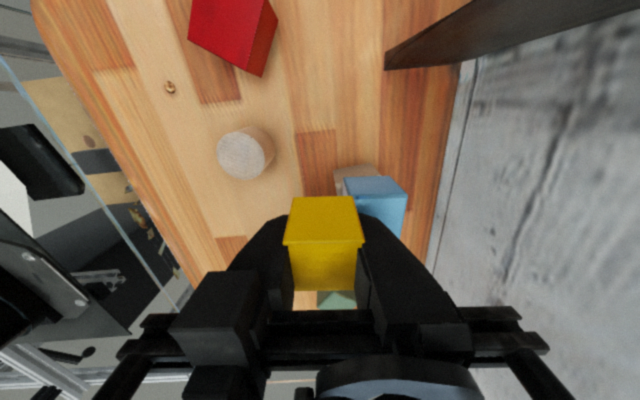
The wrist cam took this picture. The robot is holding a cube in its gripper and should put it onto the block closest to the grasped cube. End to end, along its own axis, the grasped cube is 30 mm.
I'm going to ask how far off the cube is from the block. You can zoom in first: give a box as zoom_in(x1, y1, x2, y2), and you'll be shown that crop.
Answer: zoom_in(210, 60, 520, 370)
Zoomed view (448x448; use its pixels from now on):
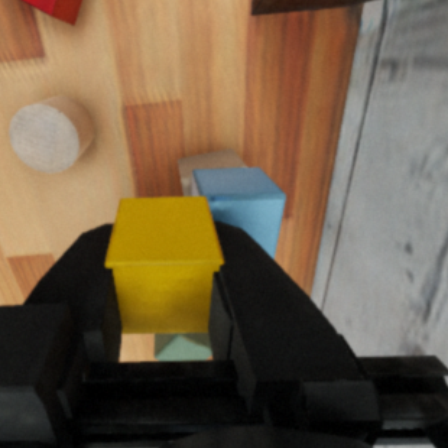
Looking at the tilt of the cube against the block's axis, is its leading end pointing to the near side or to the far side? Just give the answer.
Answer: near side
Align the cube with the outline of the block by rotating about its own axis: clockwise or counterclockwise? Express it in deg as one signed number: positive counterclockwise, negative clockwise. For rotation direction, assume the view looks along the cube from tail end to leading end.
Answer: 0
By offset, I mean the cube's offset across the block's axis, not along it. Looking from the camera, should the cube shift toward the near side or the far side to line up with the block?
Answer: Far side
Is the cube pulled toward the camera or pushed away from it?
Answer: pulled
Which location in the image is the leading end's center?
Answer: (163, 230)
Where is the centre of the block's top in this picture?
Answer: (236, 267)
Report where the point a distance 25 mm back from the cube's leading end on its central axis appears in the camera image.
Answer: (164, 288)
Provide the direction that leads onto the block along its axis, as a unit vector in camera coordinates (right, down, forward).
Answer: [0.00, -0.45, 0.89]
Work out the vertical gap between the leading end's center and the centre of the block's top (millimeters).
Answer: 3 mm
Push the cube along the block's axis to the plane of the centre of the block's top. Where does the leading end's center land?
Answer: (163, 225)
